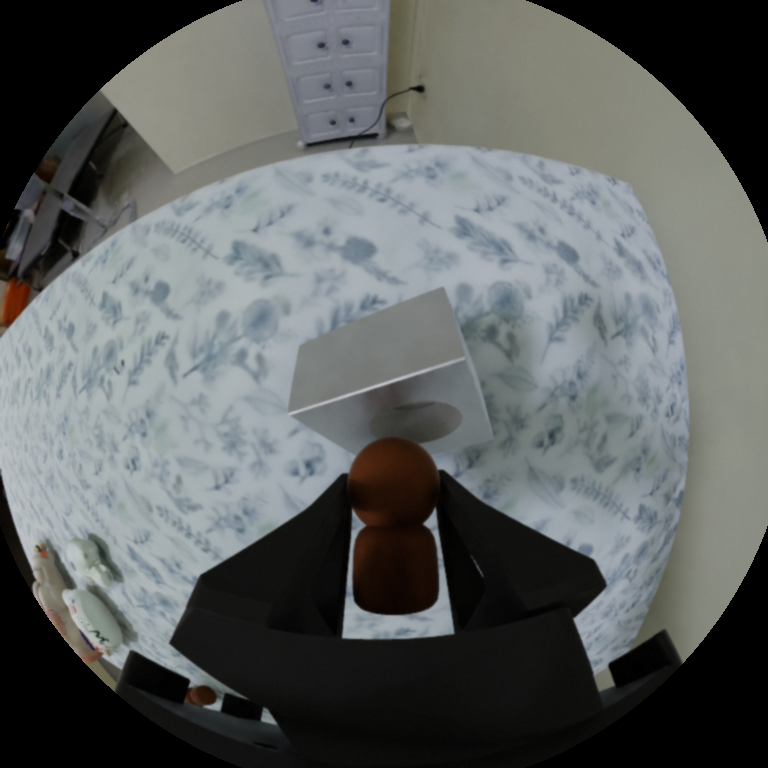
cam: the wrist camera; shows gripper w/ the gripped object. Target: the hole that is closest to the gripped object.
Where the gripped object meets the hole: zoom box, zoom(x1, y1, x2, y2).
zoom(210, 310, 580, 680)
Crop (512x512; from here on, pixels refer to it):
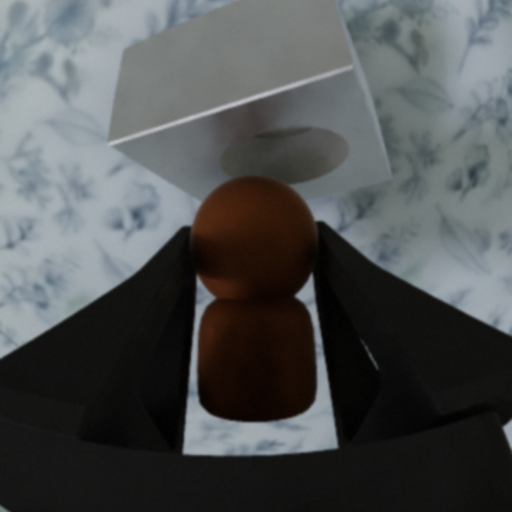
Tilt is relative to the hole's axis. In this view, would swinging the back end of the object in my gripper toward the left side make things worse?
Yes
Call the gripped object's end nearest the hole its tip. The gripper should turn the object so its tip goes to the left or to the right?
So the tip goes to the left.
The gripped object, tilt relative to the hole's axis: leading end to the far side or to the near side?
near side
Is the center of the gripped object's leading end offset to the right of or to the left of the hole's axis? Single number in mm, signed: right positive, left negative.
-9.7
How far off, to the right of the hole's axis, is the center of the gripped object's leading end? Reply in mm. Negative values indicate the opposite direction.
-9.7
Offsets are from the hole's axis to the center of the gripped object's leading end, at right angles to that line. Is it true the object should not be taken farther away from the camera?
Yes
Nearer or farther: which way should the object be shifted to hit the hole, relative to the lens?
Nearer
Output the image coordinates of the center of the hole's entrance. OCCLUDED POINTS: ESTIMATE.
[285, 160]
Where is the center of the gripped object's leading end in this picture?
[252, 177]
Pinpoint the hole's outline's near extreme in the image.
[284, 126]
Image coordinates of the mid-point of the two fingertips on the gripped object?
[253, 240]
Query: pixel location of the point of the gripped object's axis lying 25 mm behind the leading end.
[254, 262]
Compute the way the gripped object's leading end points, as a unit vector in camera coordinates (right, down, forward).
[-0.02, -0.89, 0.46]
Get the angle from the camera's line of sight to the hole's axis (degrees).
63.9°
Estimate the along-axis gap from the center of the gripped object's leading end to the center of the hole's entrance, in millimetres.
1.3 mm
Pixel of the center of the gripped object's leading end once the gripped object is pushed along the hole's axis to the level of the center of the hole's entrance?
[252, 173]
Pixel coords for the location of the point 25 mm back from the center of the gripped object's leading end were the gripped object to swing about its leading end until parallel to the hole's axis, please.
[257, 260]
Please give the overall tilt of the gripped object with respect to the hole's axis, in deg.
8.0°
